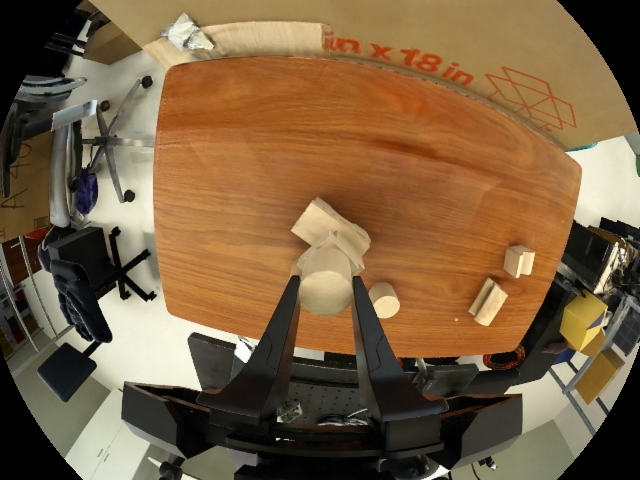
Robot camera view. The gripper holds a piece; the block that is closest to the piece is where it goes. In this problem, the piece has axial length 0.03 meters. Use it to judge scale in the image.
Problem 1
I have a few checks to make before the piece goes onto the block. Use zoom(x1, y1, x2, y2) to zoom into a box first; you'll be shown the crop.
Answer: zoom(260, 200, 370, 310)
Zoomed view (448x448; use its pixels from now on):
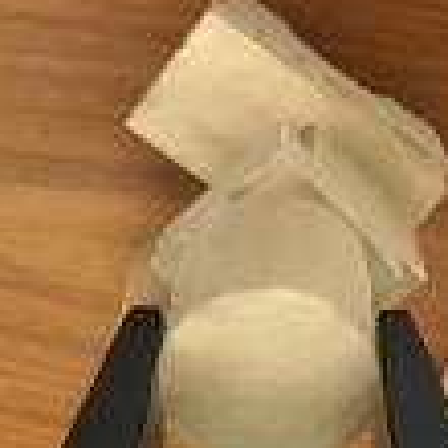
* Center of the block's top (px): (276, 273)
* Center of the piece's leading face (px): (273, 277)
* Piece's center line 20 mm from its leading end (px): (271, 345)
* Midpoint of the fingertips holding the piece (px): (262, 322)
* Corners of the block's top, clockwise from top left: (146, 267), (280, 149), (406, 279), (272, 384)
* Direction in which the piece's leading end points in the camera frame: [0.05, -0.36, 0.93]
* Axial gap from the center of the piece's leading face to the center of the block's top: 0.002 m
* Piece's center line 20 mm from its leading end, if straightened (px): (270, 340)
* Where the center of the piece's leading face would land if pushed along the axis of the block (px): (274, 270)

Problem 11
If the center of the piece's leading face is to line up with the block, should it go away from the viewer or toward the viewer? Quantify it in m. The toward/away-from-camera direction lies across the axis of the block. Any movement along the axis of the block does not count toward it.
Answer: Away, 0.001 m

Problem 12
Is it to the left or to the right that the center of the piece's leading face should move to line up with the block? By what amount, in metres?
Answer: 0.000 m

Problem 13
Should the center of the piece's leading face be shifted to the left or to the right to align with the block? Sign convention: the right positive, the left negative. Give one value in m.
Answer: 0.000
